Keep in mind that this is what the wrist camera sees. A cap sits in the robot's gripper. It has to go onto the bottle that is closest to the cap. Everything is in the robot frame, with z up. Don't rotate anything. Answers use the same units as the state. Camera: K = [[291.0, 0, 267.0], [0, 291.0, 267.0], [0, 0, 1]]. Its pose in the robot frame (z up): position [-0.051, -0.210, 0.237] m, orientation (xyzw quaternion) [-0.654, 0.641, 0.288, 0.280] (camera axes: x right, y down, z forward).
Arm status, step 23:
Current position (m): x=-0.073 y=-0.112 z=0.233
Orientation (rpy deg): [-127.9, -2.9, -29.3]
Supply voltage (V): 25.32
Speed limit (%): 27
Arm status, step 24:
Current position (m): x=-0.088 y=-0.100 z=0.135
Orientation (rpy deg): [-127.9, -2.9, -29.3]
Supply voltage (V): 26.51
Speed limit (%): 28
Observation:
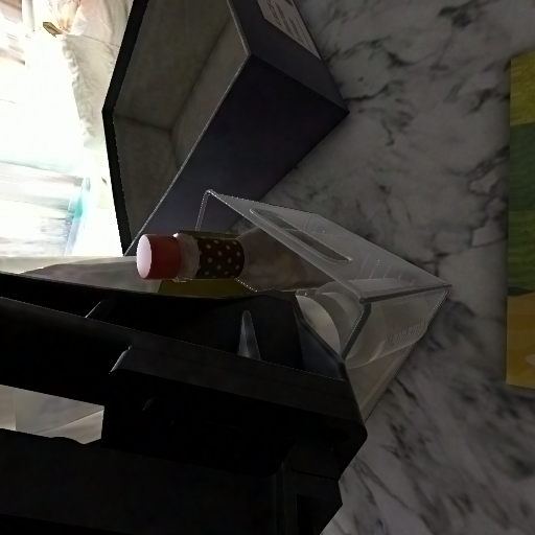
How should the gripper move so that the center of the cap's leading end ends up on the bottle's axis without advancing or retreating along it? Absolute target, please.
x=-0.085 y=-0.099 z=0.135
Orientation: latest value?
[-127.9, -2.9, -29.3]
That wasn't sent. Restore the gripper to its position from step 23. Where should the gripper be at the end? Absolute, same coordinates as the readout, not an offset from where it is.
x=-0.073 y=-0.112 z=0.233
